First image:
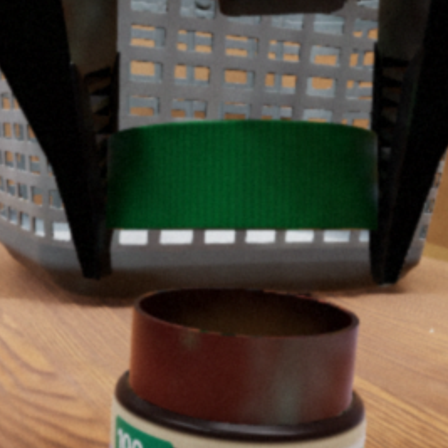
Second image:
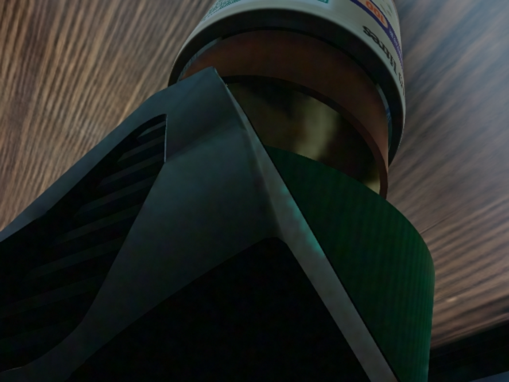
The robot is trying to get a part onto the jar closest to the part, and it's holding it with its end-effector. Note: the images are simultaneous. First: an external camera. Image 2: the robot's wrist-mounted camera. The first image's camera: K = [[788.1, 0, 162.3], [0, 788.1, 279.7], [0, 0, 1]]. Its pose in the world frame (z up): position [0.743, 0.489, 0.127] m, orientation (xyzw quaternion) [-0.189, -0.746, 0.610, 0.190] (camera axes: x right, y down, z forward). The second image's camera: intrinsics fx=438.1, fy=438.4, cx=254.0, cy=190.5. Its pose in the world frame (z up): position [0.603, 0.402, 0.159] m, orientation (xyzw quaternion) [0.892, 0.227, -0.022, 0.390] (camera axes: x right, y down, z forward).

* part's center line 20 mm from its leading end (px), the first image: [240, 150]
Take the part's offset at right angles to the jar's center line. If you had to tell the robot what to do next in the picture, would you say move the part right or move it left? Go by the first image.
I'd say move it right.
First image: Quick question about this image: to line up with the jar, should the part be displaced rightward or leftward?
It should be displaced rightward.
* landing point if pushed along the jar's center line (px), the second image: [279, 188]
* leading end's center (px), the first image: [239, 229]
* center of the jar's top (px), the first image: [244, 309]
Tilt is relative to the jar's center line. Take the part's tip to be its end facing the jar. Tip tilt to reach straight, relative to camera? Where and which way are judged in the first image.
7° away from the camera.
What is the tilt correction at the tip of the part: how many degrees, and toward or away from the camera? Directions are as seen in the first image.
7° away from the camera
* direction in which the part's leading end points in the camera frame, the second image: [0.29, -0.75, 0.60]
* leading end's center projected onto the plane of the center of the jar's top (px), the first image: [233, 311]
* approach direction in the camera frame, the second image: [0.22, -0.69, 0.70]
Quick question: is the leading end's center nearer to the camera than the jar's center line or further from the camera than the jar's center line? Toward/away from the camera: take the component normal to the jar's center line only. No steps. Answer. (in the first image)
nearer
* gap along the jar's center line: 21.3 mm
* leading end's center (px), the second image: [261, 257]
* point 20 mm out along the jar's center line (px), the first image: [250, 233]
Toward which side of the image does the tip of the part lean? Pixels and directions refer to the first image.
Right
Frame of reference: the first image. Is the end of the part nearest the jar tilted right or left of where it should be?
right
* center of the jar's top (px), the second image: [262, 184]
